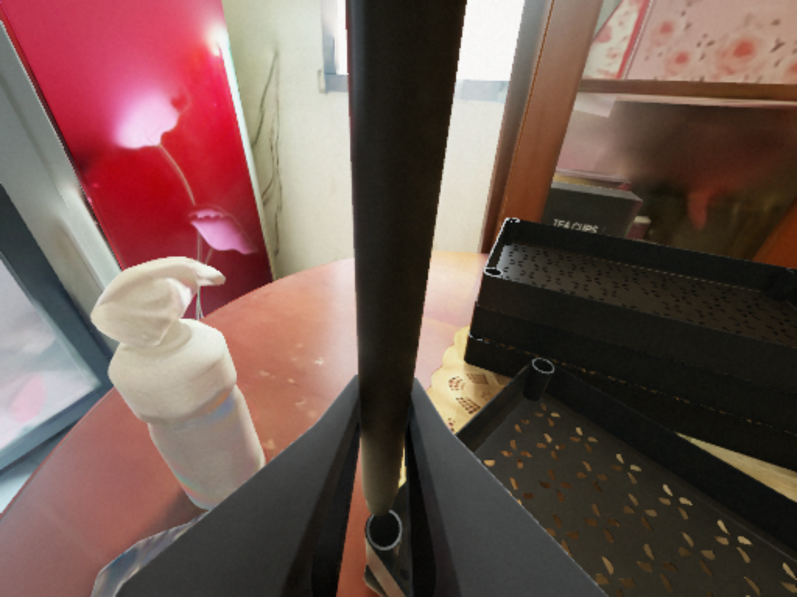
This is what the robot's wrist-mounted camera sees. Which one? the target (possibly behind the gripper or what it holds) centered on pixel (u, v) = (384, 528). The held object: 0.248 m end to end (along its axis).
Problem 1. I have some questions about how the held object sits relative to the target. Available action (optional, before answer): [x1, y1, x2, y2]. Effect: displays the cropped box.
[300, 420, 460, 580]
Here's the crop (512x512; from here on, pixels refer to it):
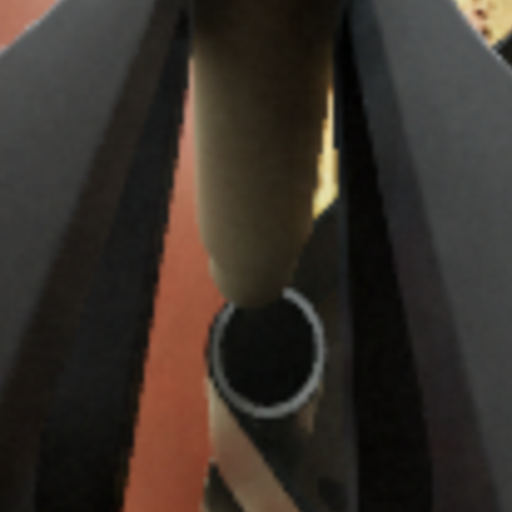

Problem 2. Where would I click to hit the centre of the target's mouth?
(268, 348)

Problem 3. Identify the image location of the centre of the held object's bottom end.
(252, 258)

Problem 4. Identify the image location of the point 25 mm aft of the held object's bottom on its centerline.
(256, 190)

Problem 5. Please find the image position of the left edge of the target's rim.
(221, 344)

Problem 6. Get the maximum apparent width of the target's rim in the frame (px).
108

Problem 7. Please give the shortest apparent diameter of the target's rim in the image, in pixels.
92

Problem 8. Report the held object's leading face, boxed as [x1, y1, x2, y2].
[209, 211, 296, 309]

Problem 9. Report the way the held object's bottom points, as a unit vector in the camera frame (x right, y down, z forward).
[-0.06, 0.78, 0.62]

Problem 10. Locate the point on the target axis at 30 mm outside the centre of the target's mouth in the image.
(276, 250)

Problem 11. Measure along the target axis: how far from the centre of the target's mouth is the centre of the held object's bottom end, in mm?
6.3 mm

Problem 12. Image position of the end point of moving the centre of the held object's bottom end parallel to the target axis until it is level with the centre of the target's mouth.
(251, 278)

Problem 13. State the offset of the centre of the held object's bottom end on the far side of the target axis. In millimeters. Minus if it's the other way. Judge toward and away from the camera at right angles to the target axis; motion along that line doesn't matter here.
9.3

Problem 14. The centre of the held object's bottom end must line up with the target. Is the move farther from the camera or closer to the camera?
Closer

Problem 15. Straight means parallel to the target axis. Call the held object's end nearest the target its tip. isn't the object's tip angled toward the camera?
no

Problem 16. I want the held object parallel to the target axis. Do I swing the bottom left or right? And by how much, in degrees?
0 degrees
